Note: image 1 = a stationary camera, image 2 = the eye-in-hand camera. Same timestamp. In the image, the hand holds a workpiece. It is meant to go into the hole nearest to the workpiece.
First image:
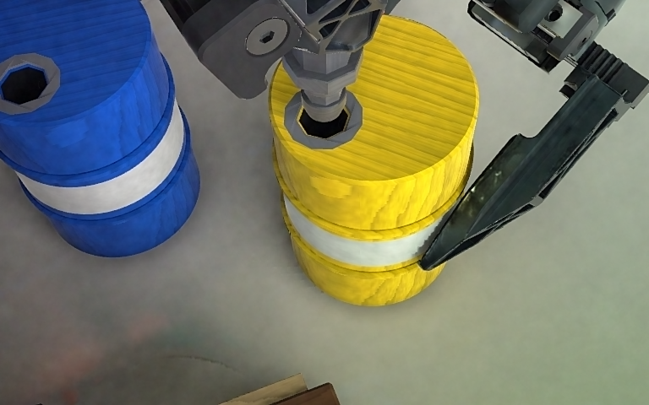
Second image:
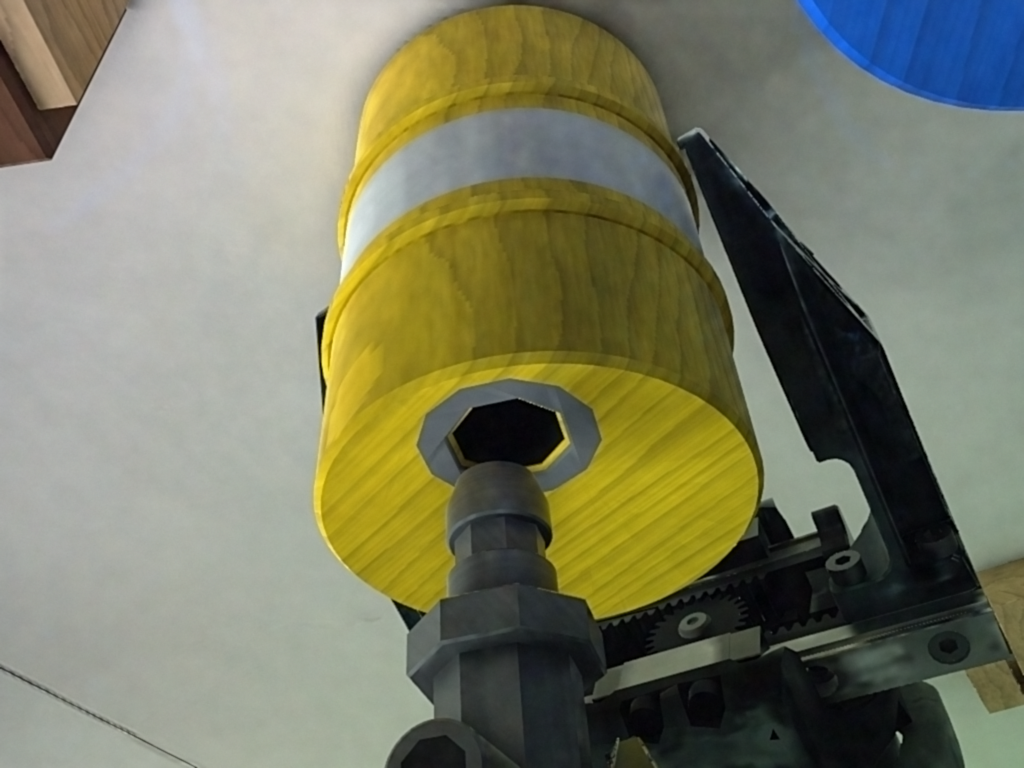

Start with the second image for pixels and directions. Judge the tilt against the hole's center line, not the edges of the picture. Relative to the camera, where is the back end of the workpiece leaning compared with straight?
Away from the camera
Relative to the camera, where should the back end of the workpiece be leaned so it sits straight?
Toward the camera
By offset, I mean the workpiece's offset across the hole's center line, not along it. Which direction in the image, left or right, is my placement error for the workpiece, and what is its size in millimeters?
Left, 1.8 mm
